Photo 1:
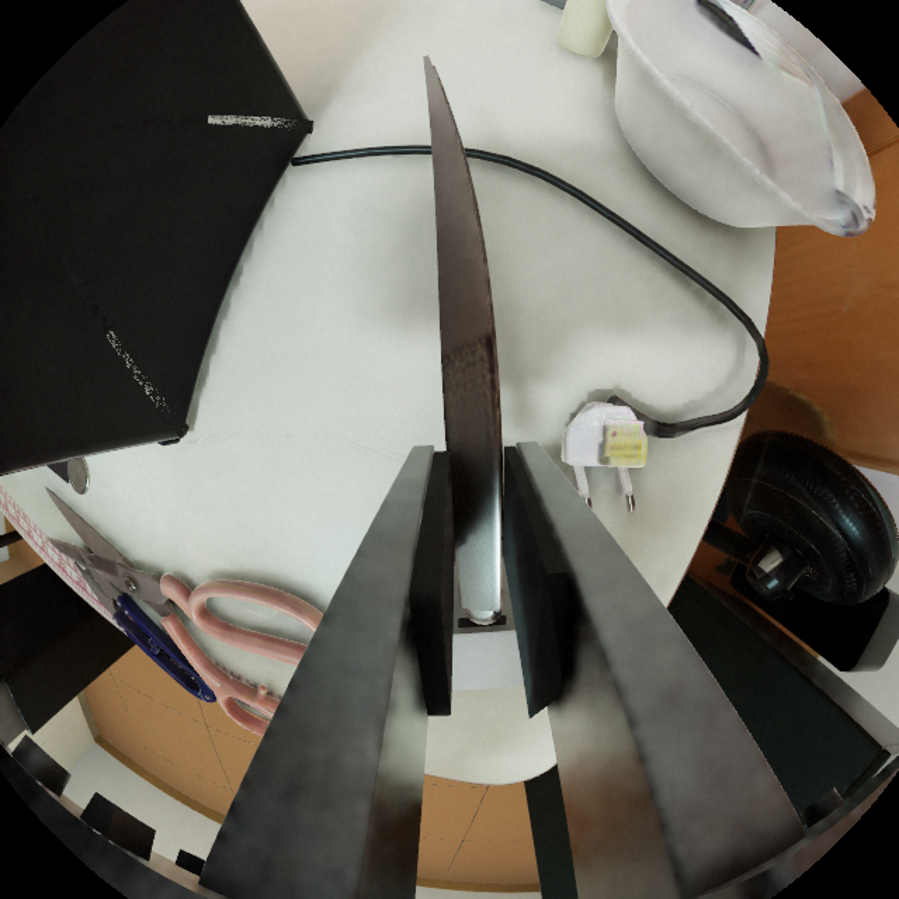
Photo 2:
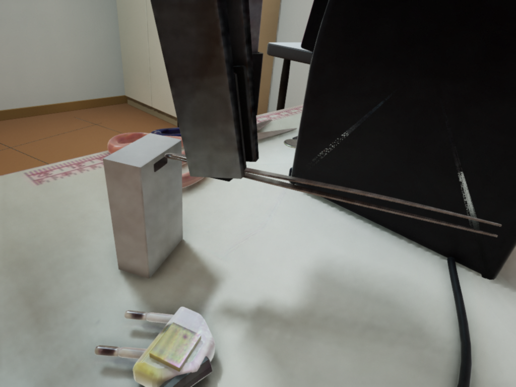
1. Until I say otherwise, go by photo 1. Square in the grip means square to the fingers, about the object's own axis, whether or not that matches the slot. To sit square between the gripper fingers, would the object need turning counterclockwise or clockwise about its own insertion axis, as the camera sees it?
Counterclockwise
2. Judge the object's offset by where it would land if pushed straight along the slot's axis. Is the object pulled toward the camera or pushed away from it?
pulled
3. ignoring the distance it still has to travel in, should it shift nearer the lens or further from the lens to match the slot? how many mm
further from the lens, 5.4 mm
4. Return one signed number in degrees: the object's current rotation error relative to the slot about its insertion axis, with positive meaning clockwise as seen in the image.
19
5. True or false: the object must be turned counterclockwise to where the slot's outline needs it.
True
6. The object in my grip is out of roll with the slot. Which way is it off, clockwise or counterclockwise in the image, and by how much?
Clockwise, by 19°.
